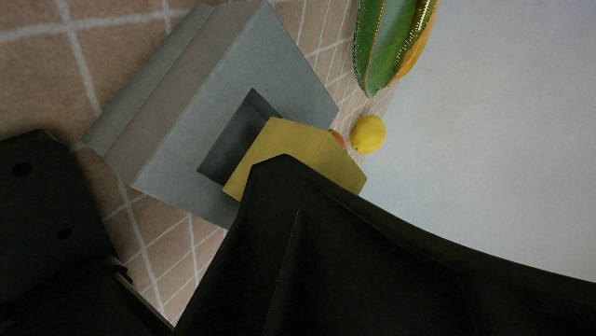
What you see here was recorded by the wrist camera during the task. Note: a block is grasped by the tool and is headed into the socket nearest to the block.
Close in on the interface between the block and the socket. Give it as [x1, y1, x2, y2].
[160, 70, 410, 320]
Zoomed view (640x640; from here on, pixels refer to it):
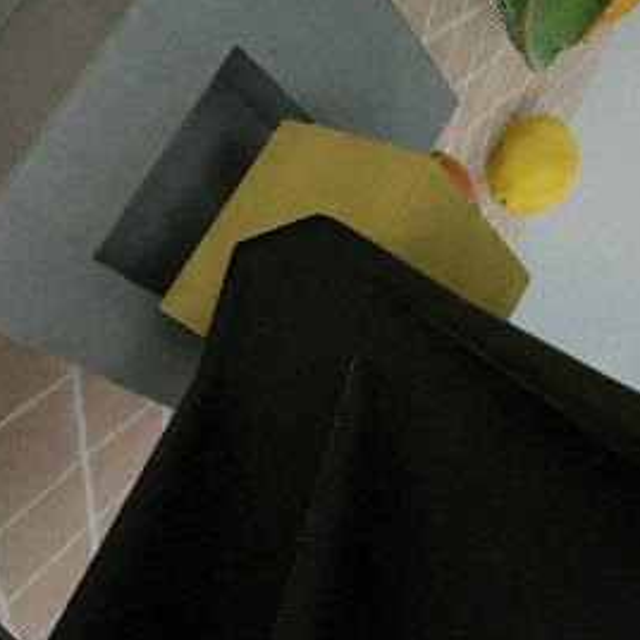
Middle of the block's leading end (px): (287,259)
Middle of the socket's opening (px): (249,212)
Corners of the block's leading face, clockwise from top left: (283,112), (389,223), (291,384), (156,305)
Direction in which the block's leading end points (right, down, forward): [-0.69, -0.27, 0.67]
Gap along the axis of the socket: 5 mm
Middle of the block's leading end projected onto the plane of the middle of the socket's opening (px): (268,250)
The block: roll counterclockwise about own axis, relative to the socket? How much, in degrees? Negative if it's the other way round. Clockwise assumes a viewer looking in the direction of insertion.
0
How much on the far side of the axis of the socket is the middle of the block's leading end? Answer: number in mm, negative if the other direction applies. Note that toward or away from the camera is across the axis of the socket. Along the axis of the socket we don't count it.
7
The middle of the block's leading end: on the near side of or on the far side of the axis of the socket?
Far side
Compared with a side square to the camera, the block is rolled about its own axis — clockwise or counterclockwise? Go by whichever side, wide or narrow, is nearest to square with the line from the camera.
Clockwise
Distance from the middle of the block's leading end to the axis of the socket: 9 mm
